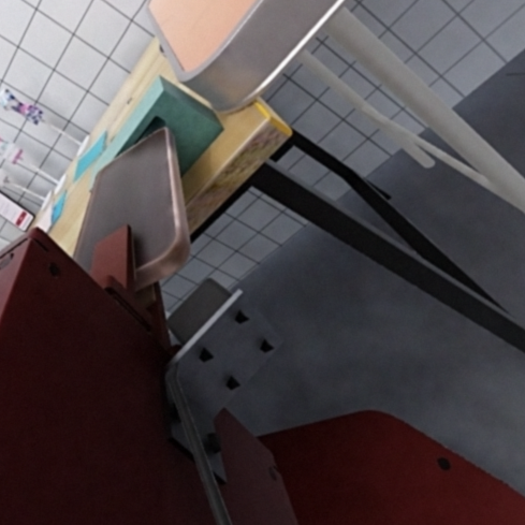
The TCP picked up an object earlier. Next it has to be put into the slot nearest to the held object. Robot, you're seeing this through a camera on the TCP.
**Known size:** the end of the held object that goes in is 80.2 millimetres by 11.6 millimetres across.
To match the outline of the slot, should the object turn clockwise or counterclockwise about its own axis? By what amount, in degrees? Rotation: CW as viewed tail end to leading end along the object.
19° counterclockwise
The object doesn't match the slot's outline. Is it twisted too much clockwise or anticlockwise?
clockwise
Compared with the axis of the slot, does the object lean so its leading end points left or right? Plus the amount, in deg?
4° right
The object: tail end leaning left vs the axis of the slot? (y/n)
Yes
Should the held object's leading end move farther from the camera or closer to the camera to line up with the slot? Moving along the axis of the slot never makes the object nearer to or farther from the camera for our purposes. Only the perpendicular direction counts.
Farther
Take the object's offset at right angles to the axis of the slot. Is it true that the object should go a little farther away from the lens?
Yes
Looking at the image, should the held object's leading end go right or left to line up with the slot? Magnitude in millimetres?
1.2 mm right
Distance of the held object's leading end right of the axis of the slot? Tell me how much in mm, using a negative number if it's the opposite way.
-1.2
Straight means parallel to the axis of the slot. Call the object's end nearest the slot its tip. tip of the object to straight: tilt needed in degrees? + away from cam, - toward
-4°
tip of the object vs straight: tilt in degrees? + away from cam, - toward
+4°
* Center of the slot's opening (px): (135, 153)
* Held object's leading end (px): (133, 151)
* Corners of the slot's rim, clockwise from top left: (155, 115), (167, 122), (116, 187), (105, 181)
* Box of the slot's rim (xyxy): [105, 115, 167, 187]
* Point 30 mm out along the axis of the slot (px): (136, 170)
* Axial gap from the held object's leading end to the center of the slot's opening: 2.3 mm
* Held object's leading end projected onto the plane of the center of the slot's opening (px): (133, 150)
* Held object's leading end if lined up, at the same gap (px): (135, 154)
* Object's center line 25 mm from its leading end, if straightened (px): (134, 165)
